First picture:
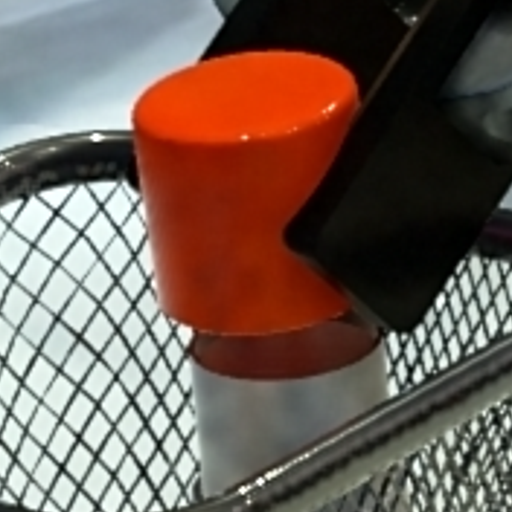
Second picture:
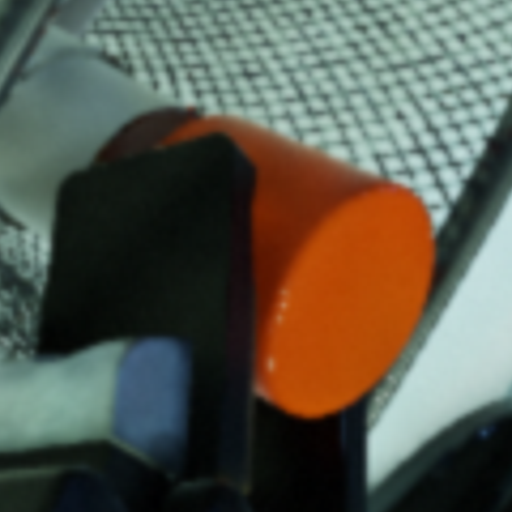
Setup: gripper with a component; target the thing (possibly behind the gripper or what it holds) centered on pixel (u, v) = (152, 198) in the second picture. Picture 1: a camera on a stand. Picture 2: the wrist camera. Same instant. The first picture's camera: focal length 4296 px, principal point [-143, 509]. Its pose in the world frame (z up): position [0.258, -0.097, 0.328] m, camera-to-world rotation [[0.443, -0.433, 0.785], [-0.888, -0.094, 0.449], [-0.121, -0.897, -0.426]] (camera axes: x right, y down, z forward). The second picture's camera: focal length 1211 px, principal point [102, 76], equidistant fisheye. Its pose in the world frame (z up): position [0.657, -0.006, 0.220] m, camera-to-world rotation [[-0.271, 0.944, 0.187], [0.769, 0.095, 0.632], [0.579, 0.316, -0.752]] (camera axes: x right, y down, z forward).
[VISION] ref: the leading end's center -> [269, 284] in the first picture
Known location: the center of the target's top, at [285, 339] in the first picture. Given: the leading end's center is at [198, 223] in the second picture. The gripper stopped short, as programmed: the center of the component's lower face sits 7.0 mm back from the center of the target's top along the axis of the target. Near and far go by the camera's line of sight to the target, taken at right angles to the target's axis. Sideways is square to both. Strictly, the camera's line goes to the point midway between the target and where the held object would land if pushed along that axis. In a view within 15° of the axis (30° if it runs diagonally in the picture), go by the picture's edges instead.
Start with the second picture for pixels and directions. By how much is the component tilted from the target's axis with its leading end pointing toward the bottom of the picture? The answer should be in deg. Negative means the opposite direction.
4

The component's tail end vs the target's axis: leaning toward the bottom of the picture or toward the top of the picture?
Up

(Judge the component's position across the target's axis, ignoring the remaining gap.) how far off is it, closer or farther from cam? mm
farther, 2 mm

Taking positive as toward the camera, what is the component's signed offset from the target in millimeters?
-2 mm

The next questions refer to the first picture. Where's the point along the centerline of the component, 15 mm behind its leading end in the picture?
[253, 172]

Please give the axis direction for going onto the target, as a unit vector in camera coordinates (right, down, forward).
[0.12, 0.90, 0.43]

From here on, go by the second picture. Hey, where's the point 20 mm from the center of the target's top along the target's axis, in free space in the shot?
[263, 268]

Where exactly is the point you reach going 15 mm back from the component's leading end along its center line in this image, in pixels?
[289, 270]

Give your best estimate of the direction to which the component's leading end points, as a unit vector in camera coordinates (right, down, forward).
[-0.61, -0.26, 0.75]

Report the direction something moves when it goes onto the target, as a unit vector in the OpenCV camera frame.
[-0.58, -0.32, 0.75]

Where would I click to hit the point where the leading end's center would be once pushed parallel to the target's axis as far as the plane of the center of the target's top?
[161, 200]

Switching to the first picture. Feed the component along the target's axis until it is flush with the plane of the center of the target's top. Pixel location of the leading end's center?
[273, 338]

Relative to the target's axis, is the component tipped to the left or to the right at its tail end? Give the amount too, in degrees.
3° left

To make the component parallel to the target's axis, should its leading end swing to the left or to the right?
Left
